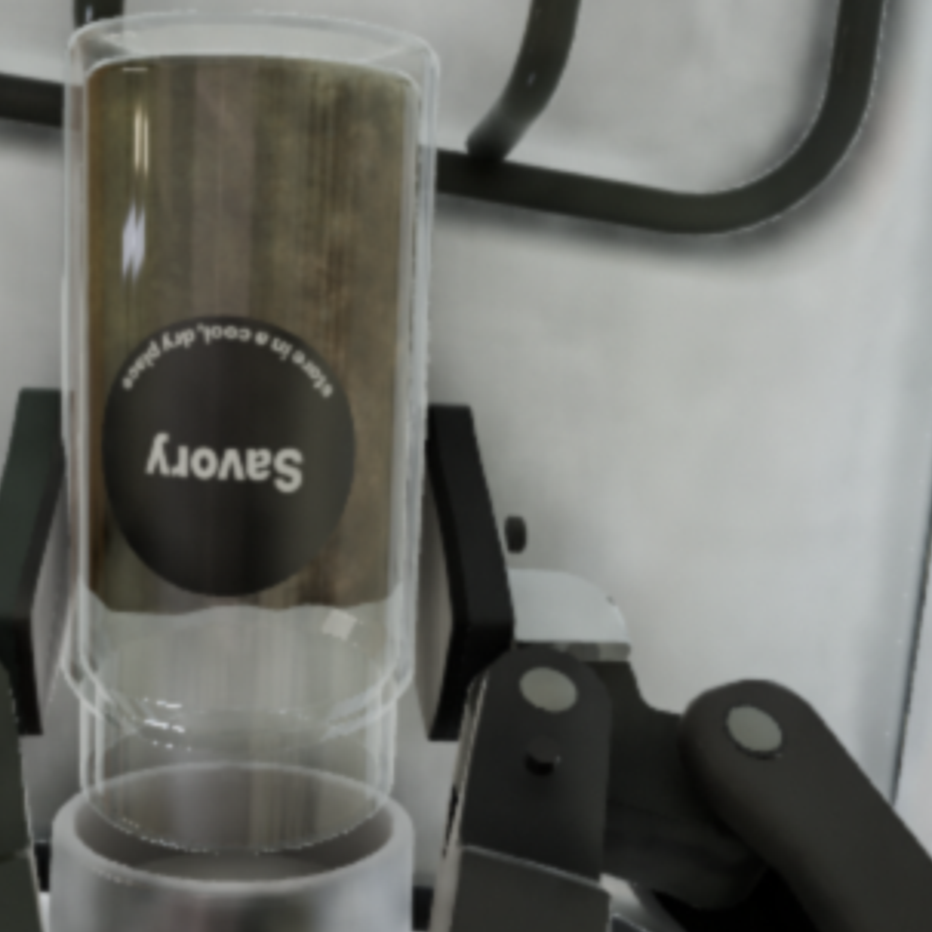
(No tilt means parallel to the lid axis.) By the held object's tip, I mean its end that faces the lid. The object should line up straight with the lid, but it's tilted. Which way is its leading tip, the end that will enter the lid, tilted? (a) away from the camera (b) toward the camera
a

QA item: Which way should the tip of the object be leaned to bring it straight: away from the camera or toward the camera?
The tip should be leaned 9° toward the camera.
